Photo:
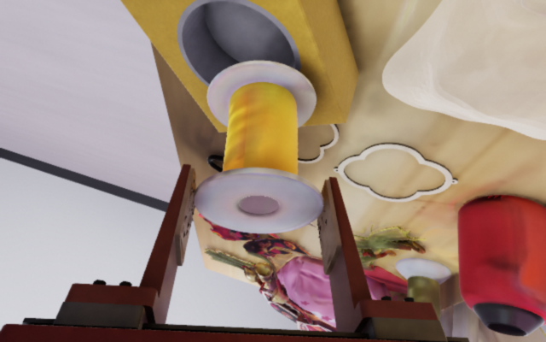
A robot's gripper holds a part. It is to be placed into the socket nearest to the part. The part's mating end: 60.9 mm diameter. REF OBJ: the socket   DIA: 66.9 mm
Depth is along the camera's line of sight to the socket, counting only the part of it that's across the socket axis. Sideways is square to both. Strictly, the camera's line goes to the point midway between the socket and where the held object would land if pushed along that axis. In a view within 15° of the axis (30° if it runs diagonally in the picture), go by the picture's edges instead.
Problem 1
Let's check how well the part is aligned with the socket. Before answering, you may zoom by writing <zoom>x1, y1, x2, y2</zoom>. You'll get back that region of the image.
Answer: <zoom>90, 0, 410, 320</zoom>
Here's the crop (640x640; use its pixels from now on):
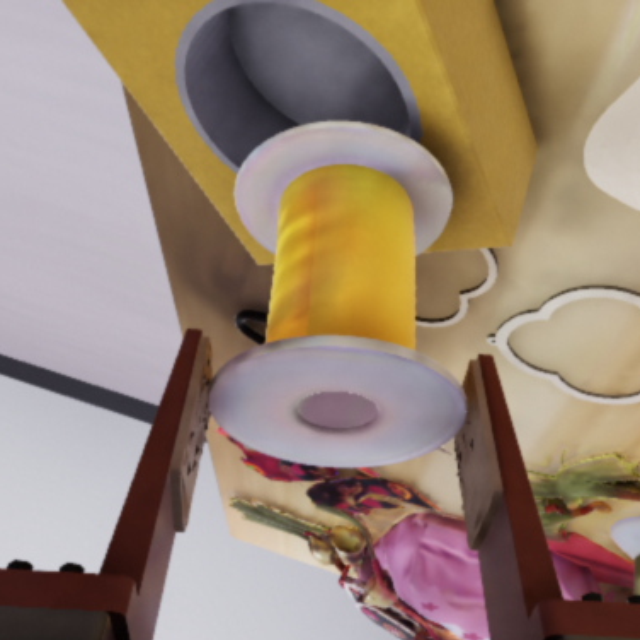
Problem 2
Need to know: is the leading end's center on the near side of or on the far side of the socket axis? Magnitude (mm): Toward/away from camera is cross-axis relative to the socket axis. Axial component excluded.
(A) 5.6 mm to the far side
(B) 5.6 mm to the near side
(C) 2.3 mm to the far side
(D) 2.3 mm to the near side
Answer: A
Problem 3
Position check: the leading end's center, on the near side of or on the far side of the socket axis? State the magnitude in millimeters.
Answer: far side, 5.6 mm
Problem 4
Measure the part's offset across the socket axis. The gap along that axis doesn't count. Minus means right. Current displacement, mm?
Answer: -22.6 mm
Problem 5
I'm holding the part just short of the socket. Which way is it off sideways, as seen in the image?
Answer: Right.
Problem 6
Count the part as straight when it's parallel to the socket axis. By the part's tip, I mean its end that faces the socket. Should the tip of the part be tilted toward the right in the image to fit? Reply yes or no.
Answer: yes
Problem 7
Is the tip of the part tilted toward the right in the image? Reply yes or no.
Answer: no
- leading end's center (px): (343, 202)
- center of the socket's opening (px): (295, 115)
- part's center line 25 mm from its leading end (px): (339, 274)
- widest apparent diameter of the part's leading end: 218 px
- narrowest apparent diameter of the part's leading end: 149 px
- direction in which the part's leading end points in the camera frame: [0.03, -0.85, 0.52]
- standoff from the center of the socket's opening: 15.0 mm
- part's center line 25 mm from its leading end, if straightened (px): (313, 269)
